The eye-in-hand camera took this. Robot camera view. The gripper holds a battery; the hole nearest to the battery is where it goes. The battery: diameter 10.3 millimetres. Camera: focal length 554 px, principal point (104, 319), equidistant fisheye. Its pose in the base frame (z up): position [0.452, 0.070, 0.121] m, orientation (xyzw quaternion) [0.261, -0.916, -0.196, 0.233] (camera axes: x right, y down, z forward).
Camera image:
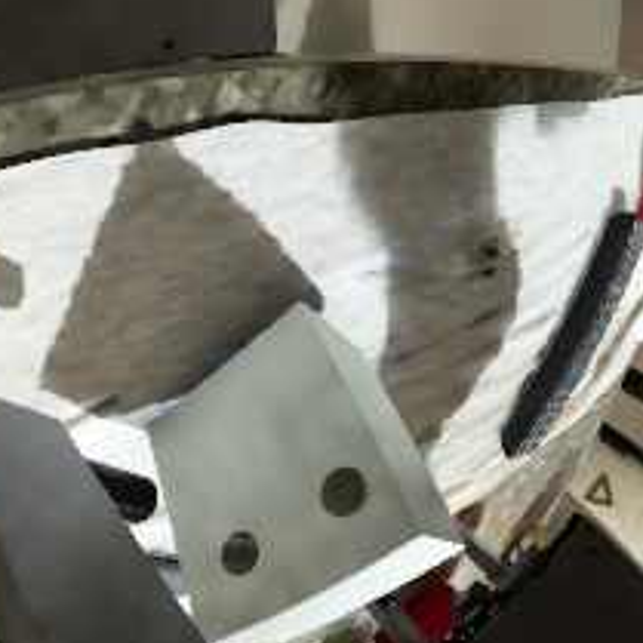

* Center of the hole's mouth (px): (239, 553)

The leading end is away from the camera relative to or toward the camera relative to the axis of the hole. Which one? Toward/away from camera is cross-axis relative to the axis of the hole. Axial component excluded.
Away

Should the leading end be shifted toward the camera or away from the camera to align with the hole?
Toward

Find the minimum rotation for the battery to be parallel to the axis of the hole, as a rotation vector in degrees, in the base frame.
[0, 0, 0]
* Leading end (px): (143, 500)
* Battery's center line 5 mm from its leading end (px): (125, 496)
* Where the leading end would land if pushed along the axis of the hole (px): (232, 522)
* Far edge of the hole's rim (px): (221, 550)

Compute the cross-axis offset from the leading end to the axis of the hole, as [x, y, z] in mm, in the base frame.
[0.0, 3.0, 8.1]
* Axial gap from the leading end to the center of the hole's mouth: 31.3 mm
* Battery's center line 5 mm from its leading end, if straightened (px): (125, 496)

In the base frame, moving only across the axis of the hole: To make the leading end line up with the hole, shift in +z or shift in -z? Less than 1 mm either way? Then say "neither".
+z
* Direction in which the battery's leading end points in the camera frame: [0.75, 0.40, 0.53]

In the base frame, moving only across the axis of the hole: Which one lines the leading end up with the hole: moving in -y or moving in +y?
+y
